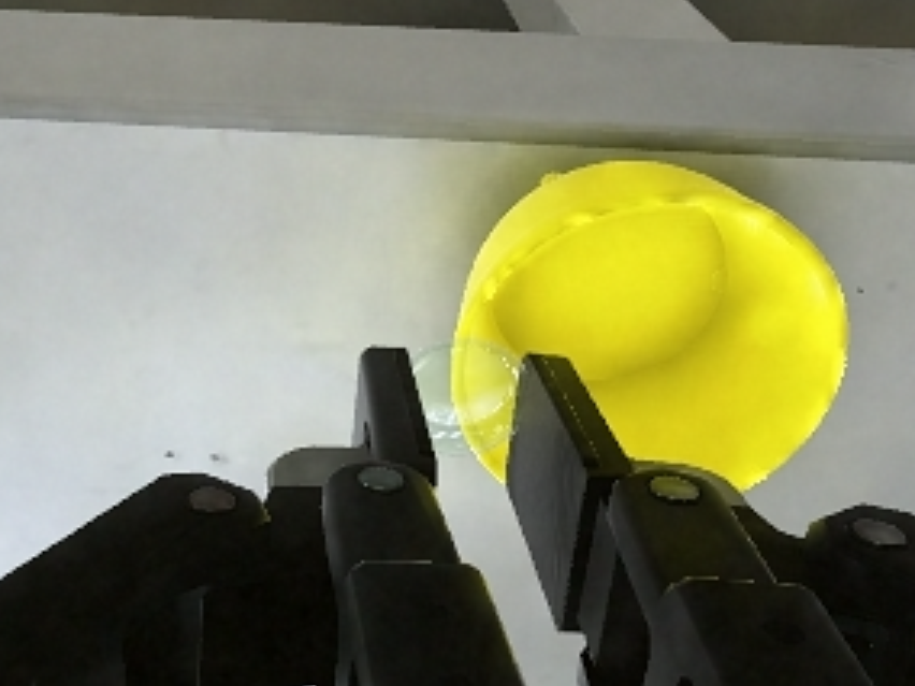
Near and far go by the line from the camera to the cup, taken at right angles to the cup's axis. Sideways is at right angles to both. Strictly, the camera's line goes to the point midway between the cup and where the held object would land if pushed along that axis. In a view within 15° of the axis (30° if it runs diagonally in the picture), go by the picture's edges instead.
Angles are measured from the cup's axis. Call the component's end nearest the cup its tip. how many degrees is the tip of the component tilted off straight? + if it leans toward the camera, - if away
+7°

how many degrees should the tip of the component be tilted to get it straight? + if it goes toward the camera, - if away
-7°

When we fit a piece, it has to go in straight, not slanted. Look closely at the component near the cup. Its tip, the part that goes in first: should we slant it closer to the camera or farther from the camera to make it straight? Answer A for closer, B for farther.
B

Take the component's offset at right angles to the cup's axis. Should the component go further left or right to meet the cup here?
right

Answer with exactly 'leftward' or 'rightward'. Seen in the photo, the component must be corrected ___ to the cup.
rightward

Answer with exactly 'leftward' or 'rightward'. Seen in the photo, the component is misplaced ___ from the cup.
leftward

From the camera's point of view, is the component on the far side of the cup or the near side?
The near side
